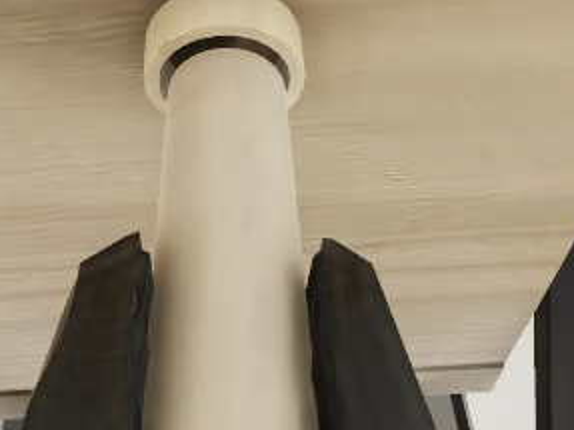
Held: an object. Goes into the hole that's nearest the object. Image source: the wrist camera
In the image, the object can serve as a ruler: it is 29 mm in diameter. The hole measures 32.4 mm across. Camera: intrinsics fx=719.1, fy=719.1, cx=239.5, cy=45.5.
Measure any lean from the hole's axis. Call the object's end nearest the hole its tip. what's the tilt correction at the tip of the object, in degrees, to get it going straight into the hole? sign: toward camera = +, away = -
+7.5°
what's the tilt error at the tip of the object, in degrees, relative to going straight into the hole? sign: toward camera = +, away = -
-7.5°
